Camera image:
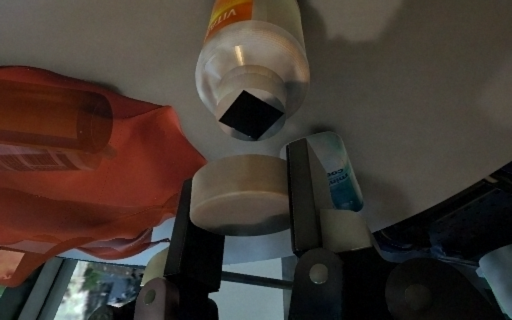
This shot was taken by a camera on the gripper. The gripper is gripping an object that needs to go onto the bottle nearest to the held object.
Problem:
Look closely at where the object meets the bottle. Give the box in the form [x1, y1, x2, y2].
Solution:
[100, 10, 330, 240]
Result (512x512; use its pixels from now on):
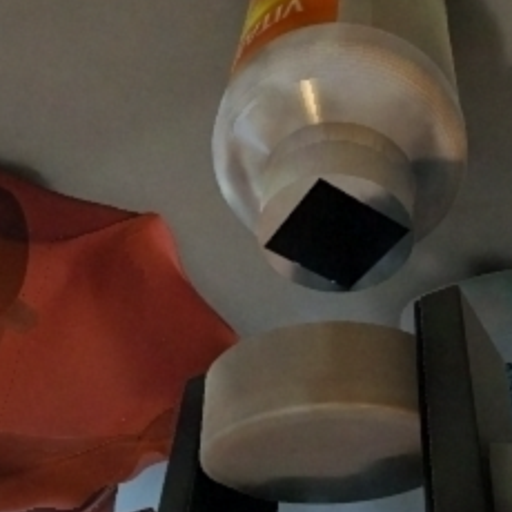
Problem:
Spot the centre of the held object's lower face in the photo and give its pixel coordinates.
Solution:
(329, 388)
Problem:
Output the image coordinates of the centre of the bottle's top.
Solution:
(335, 239)
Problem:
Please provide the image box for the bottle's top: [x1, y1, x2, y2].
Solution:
[256, 173, 414, 292]
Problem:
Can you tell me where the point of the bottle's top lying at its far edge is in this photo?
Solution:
(332, 293)
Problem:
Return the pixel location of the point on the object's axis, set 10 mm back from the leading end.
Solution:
(332, 447)
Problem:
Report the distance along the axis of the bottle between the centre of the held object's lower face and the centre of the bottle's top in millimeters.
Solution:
35.6 mm
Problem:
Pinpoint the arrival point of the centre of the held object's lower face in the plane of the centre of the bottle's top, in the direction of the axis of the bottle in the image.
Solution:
(337, 239)
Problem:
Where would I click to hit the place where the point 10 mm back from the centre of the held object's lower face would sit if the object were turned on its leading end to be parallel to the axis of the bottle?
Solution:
(326, 443)
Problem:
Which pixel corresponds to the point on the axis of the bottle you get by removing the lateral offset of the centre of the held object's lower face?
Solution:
(326, 388)
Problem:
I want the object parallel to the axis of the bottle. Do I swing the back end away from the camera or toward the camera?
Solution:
toward
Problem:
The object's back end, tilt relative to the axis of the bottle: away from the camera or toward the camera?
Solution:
away
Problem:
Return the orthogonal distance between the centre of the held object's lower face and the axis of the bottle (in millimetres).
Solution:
0.5 mm
